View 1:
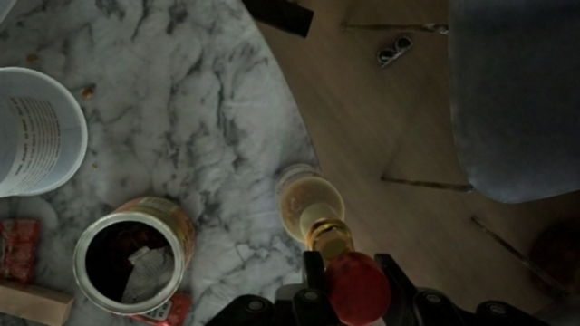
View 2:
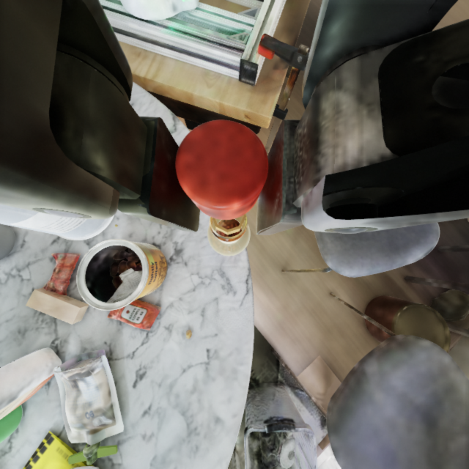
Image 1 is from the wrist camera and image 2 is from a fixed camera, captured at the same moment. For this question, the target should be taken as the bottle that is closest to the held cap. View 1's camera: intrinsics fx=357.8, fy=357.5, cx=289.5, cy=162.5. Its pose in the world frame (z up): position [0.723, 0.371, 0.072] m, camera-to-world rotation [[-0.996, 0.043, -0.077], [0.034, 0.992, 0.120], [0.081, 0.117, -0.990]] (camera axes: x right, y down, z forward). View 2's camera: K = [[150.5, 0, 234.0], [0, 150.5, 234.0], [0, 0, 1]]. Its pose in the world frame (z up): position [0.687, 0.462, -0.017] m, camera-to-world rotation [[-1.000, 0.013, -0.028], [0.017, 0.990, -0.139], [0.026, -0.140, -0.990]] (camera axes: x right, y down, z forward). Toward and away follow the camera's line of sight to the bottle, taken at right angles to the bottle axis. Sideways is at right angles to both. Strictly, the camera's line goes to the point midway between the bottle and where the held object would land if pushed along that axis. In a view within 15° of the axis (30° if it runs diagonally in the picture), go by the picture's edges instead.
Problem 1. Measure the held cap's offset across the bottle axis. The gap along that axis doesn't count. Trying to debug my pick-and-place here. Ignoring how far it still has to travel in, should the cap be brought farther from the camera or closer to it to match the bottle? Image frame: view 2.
Closer
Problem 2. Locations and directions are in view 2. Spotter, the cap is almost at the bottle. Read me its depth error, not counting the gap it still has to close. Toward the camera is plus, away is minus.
-1.6 mm
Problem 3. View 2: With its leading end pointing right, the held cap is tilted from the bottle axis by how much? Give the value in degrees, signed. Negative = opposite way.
1
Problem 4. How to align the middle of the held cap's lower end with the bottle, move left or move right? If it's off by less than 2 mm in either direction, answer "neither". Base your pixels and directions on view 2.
neither
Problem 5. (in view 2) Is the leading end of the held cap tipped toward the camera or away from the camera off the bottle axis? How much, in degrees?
away, 1°
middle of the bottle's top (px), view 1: (337, 253)
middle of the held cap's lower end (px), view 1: (352, 280)
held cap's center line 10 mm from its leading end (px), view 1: (358, 292)
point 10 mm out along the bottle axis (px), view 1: (341, 261)
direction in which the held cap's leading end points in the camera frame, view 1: [-0.07, -0.14, 0.99]
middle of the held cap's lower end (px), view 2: (225, 184)
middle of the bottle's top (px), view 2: (228, 214)
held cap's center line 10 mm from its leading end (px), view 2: (223, 168)
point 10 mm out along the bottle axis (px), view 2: (228, 209)
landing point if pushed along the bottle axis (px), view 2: (227, 212)
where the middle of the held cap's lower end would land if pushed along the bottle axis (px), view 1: (335, 251)
